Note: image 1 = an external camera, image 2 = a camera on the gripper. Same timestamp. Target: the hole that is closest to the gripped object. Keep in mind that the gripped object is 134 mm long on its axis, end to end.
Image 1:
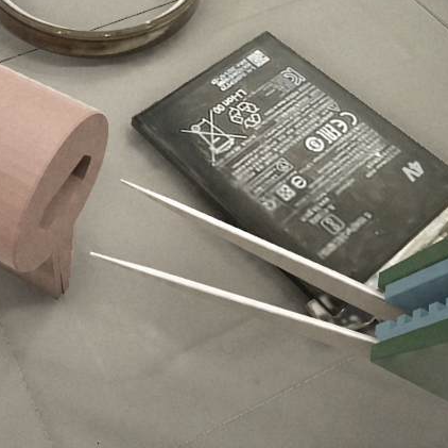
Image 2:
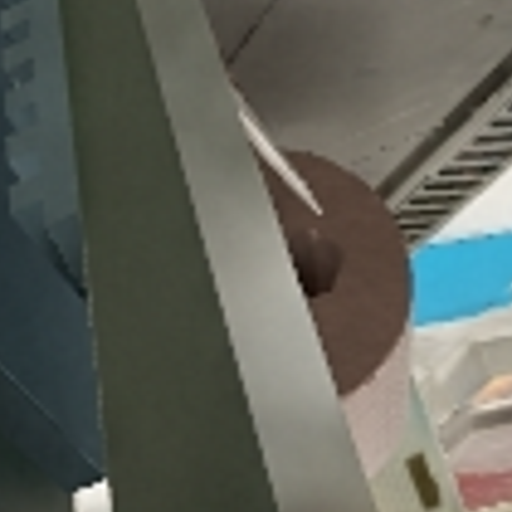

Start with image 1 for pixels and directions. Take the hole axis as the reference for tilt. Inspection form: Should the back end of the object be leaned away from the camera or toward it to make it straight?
The back end should be leaned 11° toward the camera.

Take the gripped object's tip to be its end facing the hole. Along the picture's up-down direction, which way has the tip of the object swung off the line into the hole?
Downward

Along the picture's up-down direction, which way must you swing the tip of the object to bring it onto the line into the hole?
Upward
